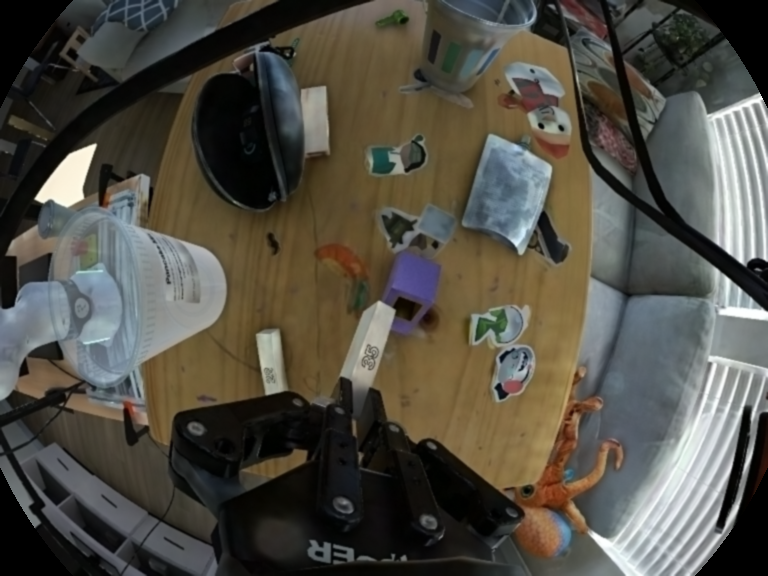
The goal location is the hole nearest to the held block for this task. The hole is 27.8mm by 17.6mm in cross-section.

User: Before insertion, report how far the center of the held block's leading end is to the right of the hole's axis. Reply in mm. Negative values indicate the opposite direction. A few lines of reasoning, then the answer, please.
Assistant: Leading end at [379, 310], hole at [405, 309]
Gap along the axis ≈ 10.8 mm
Pushed straight in, it lands at [383, 297]
Its miss has a component of 24.1 px left
Scale that way ≈ 1.41 px/mm
Offset = 24.1 / 1.41 = 17.1 mm
Answer: -17.1

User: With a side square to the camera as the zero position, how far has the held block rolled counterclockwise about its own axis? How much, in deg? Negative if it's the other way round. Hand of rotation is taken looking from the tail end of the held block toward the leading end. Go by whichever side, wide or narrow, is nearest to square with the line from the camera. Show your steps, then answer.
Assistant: Across its leading end, its midline runs from [370, 305] to [387, 315]
Square to the camera, that would run from [369, 307] to [389, 313]
So it's rolled about 20° clockwise
Answer: -20

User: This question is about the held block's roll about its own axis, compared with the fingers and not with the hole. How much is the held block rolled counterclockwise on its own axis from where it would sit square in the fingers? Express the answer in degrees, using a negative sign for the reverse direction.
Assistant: -8

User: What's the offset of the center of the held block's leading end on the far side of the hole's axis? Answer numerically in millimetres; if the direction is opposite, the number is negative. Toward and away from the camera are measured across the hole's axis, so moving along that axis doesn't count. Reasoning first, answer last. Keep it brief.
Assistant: Leading end at [379, 310], hole at [405, 309]
Gap along the axis ≈ 10.8 mm
Pushed straight in, it lands at [383, 297]
Its miss has a component of 5.4 px to the near side
Scale that way ≈ 0.72 px/mm
Offset = 5.4 / 0.72 = 7.5 mm
Answer: -7.5

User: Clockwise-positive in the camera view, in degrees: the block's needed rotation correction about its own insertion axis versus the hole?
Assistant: -16°

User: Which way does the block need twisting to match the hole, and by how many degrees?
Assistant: Counterclockwise, 16°

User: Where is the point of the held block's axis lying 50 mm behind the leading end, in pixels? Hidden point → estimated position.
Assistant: [355, 378]

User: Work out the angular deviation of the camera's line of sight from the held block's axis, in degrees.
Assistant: 62°

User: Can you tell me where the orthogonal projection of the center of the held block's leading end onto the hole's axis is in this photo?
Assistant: [401, 322]
